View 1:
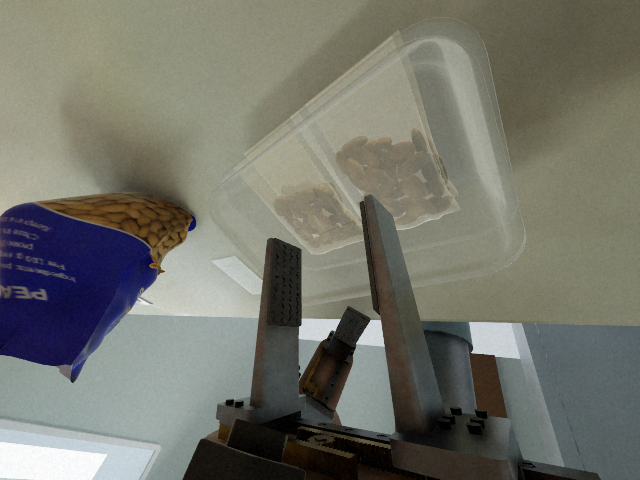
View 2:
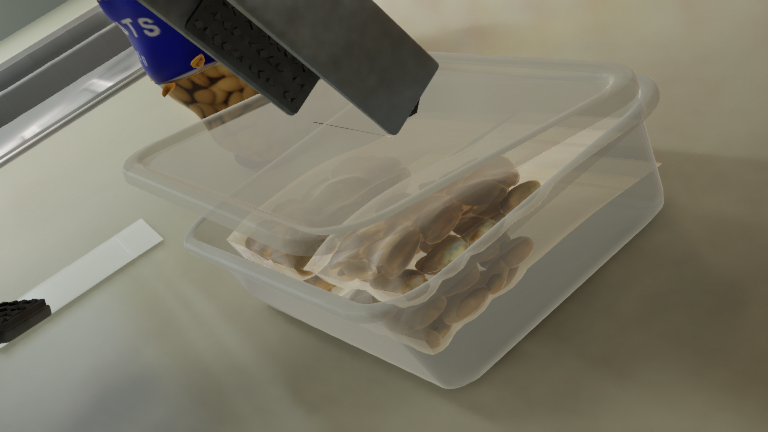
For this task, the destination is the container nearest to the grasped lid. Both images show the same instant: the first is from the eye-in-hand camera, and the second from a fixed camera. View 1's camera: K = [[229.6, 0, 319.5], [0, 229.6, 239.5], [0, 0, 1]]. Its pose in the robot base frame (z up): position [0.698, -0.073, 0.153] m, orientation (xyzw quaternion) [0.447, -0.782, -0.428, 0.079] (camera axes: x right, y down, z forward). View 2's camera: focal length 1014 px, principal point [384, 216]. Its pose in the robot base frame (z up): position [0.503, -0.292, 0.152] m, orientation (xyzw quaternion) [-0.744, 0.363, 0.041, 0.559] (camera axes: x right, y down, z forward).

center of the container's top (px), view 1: [343, 204]
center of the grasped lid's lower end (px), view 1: [336, 226]
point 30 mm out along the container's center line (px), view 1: [333, 238]
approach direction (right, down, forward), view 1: [0.26, -0.74, 0.62]
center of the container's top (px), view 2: [386, 168]
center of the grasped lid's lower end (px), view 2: [351, 133]
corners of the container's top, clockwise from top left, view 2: [165, 239], [388, 75], [690, 69], [383, 331]
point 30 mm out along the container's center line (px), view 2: [342, 91]
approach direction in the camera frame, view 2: [0.47, 0.80, 0.37]
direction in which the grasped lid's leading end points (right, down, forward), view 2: [0.29, 0.88, 0.36]
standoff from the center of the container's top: 15.7 mm
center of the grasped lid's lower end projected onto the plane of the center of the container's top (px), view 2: [374, 172]
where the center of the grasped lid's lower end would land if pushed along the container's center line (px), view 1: [341, 210]
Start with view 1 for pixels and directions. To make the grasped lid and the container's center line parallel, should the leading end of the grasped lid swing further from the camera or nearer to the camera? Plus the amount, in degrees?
10 degrees nearer
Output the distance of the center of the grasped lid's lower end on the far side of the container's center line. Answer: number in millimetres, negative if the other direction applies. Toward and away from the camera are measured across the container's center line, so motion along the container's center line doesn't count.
4.8
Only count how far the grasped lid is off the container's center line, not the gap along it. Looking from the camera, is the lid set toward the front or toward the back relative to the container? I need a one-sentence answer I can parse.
It is set toward the back.
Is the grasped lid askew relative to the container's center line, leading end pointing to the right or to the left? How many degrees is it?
5 degrees right
